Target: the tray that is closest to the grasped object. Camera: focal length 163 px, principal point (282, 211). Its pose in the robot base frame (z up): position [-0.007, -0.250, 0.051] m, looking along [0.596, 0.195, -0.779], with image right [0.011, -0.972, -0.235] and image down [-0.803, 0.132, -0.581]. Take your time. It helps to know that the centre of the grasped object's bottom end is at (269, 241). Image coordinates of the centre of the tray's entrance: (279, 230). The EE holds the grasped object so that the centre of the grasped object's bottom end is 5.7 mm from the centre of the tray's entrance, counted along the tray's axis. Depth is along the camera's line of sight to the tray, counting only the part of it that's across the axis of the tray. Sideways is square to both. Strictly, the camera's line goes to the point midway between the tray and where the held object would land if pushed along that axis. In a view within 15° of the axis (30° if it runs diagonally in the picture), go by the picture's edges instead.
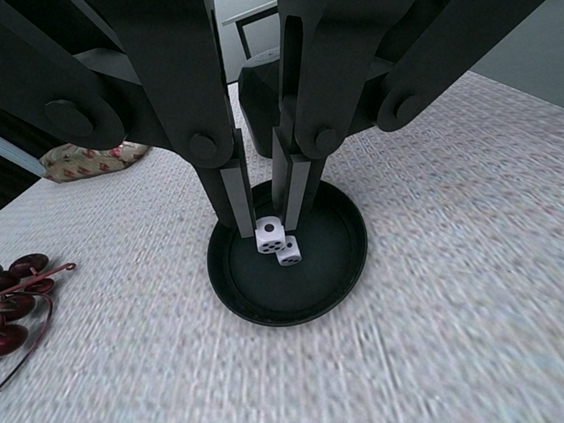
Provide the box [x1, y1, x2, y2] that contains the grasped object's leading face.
[255, 228, 284, 255]
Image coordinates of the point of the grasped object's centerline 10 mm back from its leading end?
(269, 229)
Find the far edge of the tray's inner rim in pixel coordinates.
(253, 187)
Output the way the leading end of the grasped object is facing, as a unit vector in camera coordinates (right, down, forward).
[-0.05, 0.61, 0.79]
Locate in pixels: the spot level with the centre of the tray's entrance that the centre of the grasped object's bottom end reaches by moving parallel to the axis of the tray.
(273, 246)
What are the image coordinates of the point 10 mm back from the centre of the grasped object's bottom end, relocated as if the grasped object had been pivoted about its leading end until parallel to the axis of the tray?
(262, 230)
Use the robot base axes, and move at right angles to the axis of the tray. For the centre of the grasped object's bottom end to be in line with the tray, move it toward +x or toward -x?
+x
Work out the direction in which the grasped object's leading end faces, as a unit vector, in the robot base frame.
[-0.02, 0.28, -0.96]
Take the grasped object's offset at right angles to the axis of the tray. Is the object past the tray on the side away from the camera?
No
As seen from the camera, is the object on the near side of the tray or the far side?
near
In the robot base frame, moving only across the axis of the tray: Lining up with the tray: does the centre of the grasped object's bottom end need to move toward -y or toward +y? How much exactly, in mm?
3.1 mm -y
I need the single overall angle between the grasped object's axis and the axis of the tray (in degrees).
16
